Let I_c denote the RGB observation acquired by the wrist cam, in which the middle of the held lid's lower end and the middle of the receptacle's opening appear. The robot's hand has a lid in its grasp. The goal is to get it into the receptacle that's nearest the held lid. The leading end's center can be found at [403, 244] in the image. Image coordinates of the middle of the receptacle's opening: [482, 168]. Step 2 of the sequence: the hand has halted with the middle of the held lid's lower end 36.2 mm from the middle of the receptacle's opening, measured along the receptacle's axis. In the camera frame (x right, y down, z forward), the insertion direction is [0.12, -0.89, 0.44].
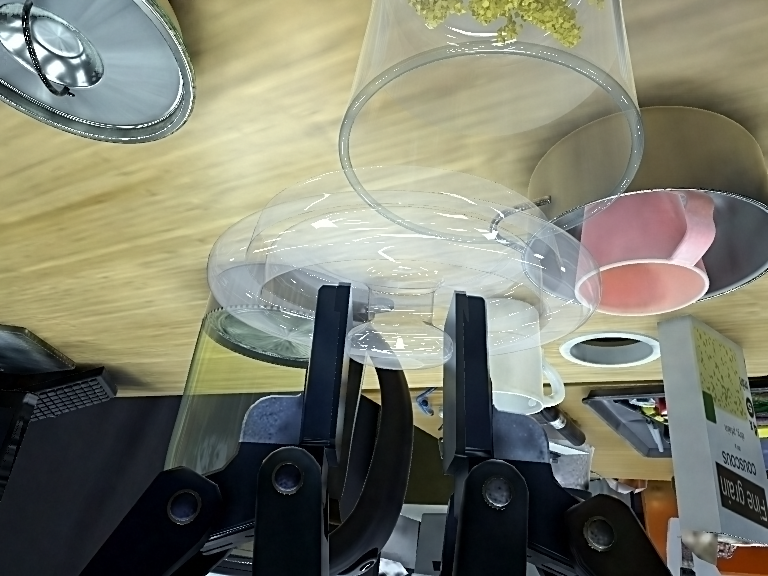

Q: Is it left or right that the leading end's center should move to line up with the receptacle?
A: right

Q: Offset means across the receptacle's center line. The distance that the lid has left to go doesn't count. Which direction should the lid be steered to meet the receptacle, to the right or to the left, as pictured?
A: It should be steered to the right.
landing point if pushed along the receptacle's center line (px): [417, 132]
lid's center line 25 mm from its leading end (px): [398, 342]
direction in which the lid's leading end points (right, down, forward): [0.06, -0.93, 0.35]
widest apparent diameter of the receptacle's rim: 285 px
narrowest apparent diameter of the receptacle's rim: 185 px

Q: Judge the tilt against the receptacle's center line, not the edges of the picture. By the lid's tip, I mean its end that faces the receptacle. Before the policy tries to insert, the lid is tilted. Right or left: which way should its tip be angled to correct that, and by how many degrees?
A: Right, 3.3 degrees

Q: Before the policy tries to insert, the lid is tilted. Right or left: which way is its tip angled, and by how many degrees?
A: Left, 3.3 degrees
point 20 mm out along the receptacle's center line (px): [479, 226]

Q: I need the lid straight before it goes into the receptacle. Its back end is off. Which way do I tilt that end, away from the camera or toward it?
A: Toward the camera.

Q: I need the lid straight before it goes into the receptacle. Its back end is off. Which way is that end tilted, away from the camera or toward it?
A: Away from the camera.
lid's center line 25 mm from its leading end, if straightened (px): [392, 339]

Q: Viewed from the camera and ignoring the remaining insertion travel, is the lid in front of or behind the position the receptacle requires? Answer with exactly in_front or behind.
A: in_front

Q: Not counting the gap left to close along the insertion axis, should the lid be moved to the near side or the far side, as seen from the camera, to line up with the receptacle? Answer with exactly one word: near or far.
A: far
